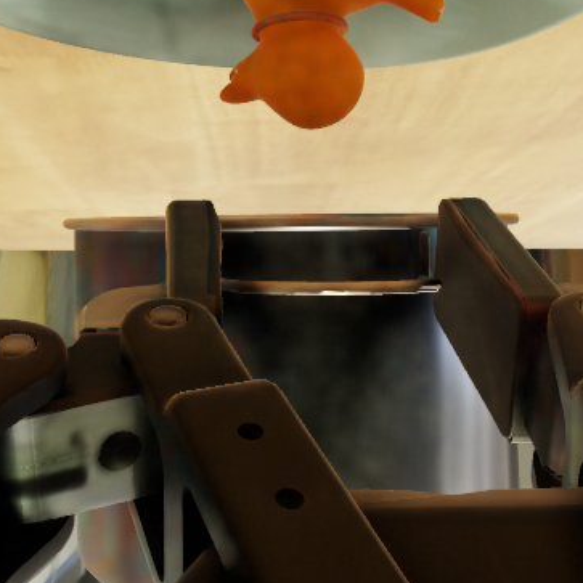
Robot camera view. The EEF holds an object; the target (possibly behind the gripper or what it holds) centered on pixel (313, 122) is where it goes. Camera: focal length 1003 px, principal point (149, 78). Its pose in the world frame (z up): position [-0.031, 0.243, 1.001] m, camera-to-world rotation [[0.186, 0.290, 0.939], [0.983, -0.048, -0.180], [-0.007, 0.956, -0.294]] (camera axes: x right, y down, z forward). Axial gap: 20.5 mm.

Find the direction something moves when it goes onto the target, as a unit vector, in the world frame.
[0.00, 0.00, -1.00]

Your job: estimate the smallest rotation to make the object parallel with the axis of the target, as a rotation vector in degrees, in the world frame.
[-1, -10, 0]

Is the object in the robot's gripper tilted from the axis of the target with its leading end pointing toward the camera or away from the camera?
toward

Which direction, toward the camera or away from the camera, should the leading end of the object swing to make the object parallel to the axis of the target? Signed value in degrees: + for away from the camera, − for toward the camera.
+10

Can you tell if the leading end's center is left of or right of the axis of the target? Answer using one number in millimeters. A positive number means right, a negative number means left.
-7

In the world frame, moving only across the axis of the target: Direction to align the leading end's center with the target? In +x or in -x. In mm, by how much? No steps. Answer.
0 mm

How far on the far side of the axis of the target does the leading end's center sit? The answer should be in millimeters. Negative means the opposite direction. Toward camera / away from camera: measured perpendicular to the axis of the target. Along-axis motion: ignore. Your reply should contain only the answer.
0

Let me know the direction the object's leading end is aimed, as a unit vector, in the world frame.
[-0.17, 0.01, -0.99]
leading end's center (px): (284, 214)
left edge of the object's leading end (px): (66, 217)
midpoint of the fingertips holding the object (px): (321, 249)
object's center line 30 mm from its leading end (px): (288, 356)
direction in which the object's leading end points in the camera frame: [-0.01, -0.99, 0.13]
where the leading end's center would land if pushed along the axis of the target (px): (281, 123)
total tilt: 10 degrees
